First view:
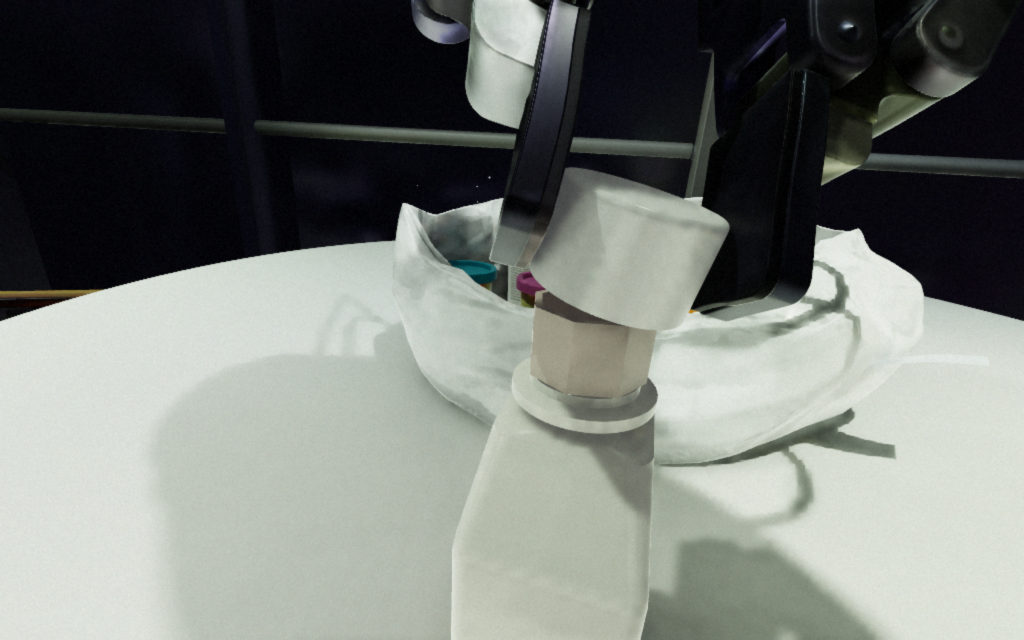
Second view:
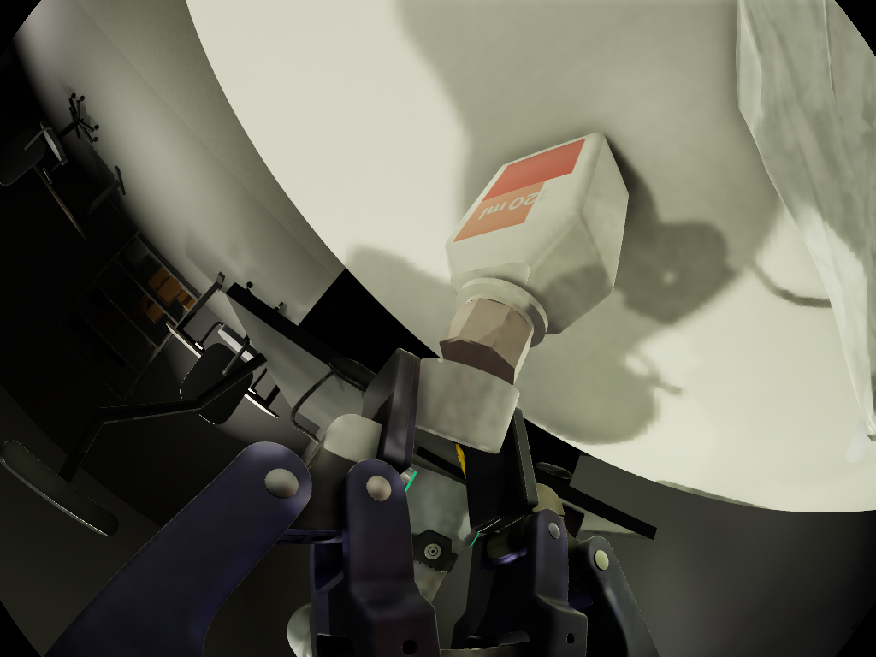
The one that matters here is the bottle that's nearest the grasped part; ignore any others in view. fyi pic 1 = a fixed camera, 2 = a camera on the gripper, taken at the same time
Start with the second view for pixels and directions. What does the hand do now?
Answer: Tilt the grasped part's tail end 7° left and 12° towards the camera, pivoting on its leading end. Move the grasped part 2.9 mm towards the camera. Then push it straight on.
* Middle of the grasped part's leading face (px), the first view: (606, 287)
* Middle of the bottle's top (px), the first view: (594, 302)
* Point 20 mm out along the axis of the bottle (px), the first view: (607, 197)
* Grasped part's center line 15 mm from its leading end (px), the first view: (637, 210)
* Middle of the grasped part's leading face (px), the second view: (469, 379)
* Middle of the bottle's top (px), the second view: (476, 364)
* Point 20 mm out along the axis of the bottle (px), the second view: (445, 424)
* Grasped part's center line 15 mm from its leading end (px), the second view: (452, 428)
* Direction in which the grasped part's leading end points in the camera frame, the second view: [0.35, -0.89, 0.31]
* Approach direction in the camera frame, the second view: [0.45, -0.75, 0.48]
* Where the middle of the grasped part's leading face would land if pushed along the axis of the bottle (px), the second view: (475, 368)
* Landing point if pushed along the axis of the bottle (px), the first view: (603, 306)
